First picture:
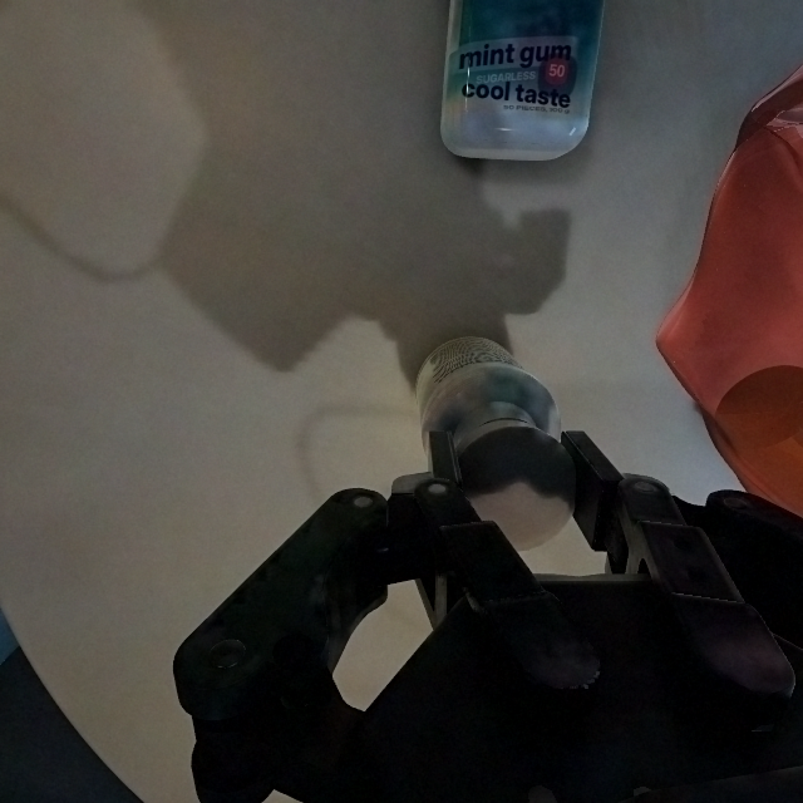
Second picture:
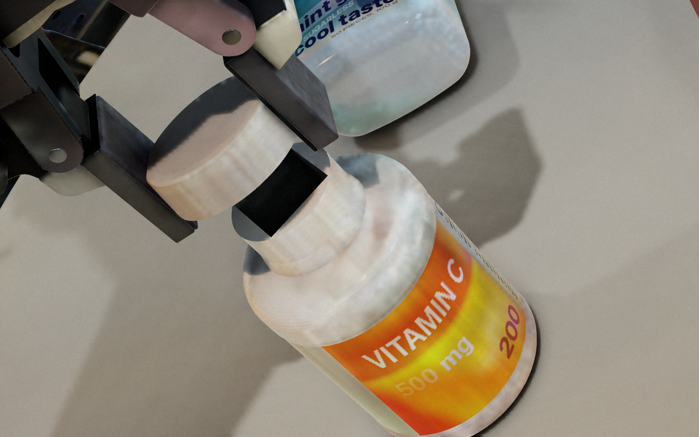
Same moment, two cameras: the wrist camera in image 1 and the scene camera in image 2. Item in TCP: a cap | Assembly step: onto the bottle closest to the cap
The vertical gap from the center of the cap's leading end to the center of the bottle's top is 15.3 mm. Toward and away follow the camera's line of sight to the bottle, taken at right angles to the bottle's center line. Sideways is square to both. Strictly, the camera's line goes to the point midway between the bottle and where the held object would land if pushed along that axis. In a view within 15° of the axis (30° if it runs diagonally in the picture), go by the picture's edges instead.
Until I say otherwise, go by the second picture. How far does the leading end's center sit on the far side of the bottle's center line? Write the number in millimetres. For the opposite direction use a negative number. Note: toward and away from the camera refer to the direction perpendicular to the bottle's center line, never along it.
0.4
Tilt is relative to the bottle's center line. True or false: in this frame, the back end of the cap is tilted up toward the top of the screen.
True
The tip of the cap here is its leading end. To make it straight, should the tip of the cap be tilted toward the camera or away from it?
The tip should be tilted 11° away from the camera.
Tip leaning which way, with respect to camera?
Toward the camera.
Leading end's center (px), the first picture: (506, 479)
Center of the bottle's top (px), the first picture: (503, 458)
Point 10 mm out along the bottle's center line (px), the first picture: (510, 470)
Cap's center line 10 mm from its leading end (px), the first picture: (512, 487)
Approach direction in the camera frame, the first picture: [-0.02, -0.30, 0.95]
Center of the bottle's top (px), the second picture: (280, 190)
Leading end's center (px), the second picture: (237, 162)
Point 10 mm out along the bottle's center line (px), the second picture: (257, 168)
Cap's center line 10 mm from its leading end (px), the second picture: (211, 134)
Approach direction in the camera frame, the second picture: [0.55, 0.56, 0.63]
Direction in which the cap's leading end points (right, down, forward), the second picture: [0.58, 0.67, 0.46]
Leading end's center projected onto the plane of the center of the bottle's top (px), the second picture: (272, 196)
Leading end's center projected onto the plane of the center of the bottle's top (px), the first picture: (497, 459)
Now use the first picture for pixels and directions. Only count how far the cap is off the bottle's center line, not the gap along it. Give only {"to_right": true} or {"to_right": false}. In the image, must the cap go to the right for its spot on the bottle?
{"to_right": true}
